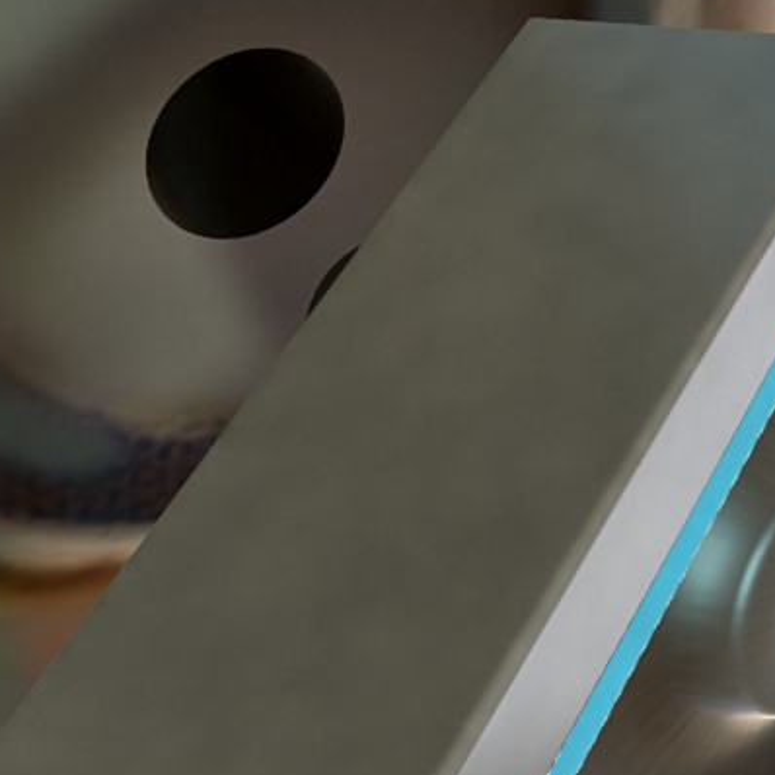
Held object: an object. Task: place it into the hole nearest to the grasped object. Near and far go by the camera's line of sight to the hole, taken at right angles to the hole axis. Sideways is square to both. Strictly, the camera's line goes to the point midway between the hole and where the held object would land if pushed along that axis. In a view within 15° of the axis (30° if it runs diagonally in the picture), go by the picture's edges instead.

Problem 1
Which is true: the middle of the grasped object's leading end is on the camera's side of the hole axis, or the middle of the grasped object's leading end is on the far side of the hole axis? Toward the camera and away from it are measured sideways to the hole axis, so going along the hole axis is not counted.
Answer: far side
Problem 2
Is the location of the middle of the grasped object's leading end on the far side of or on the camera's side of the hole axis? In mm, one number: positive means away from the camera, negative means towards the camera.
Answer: 3.0
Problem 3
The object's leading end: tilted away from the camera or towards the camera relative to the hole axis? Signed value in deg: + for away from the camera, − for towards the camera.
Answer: 3
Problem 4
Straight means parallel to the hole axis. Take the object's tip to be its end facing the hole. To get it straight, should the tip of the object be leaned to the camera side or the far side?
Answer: Lean it 3° to the camera side.
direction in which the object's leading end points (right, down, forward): [-0.63, -0.35, 0.70]
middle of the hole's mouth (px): (247,146)
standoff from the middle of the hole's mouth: 25.6 mm
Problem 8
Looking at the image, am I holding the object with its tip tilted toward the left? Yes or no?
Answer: Yes
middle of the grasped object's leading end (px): (365,313)
